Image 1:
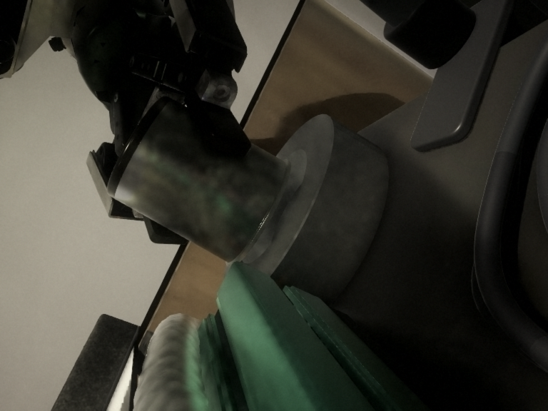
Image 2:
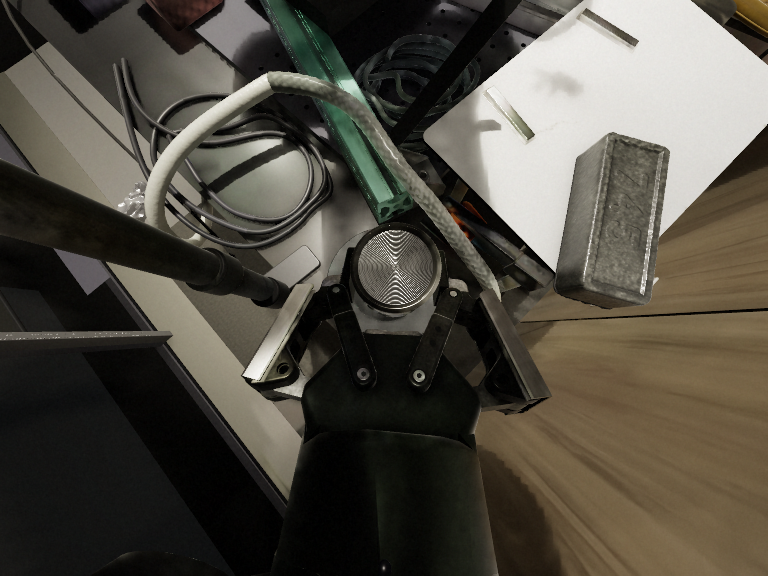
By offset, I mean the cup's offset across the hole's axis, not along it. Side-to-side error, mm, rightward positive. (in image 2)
6.6 mm

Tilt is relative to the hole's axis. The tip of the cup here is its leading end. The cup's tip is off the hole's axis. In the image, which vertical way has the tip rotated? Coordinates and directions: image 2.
Up

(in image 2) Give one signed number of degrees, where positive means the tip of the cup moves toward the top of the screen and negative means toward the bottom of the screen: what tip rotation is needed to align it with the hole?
-4

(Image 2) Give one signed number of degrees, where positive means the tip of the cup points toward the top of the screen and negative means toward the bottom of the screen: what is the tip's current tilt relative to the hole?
4

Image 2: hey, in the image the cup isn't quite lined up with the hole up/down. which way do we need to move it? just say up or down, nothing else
down
